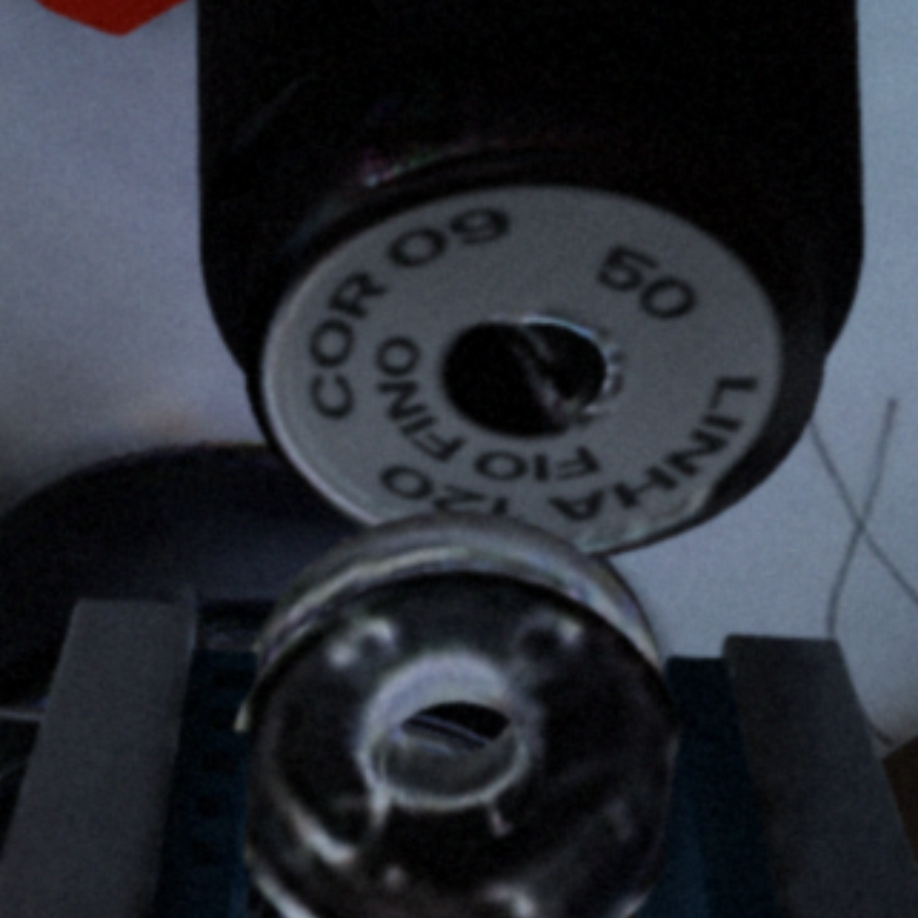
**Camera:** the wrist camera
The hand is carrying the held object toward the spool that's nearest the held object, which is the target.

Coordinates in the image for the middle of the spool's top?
(534, 375)
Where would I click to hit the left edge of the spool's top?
(242, 375)
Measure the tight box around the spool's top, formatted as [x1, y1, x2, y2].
[245, 149, 825, 567]
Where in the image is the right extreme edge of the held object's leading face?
(661, 695)
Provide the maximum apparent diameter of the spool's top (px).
580
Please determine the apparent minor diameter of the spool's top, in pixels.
416
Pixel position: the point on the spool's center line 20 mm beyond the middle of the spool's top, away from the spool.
(538, 657)
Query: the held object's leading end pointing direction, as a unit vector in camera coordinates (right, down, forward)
[-0.03, -0.42, 0.91]
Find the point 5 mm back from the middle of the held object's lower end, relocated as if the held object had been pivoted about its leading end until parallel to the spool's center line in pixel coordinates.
(452, 777)
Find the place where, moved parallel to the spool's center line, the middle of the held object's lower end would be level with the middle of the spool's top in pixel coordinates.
(456, 405)
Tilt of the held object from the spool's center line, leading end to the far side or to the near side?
Far side
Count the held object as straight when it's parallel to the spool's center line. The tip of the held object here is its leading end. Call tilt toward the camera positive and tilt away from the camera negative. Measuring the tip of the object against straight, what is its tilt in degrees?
-25°
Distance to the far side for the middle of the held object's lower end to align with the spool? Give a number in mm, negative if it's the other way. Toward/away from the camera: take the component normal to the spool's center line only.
-2.3
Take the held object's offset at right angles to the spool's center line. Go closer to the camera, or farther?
Closer.
